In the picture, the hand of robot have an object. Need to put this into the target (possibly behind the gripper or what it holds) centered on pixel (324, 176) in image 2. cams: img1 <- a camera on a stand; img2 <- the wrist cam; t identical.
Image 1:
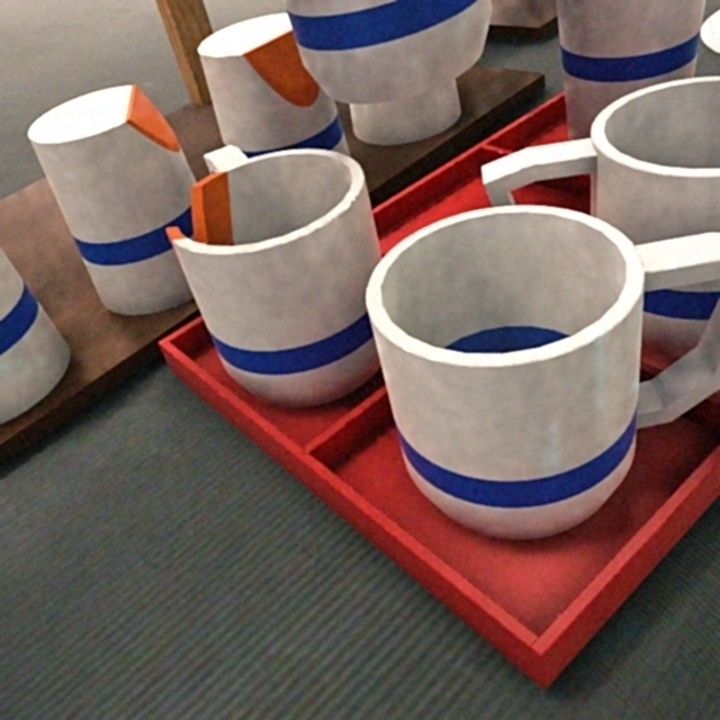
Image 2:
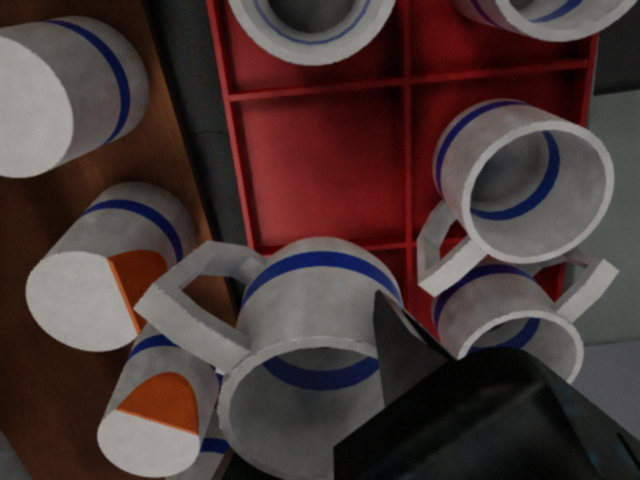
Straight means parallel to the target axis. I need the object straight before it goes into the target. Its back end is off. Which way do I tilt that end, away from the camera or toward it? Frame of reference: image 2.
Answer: Toward the camera.

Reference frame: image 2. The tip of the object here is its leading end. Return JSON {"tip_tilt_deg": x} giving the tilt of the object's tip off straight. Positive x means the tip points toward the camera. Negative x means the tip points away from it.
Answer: {"tip_tilt_deg": 4}

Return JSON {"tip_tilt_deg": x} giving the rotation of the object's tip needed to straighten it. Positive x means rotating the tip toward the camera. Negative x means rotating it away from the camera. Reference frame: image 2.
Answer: {"tip_tilt_deg": -4}

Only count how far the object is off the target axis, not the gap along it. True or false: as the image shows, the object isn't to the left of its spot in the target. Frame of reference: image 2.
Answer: False

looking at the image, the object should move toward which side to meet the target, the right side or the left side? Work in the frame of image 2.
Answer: the right side

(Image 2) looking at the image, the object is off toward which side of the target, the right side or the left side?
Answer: the left side

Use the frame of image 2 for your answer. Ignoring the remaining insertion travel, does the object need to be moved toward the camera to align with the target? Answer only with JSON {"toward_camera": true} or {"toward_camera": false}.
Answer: {"toward_camera": true}

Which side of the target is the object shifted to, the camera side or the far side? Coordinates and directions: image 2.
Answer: The far side, 25.3 mm.
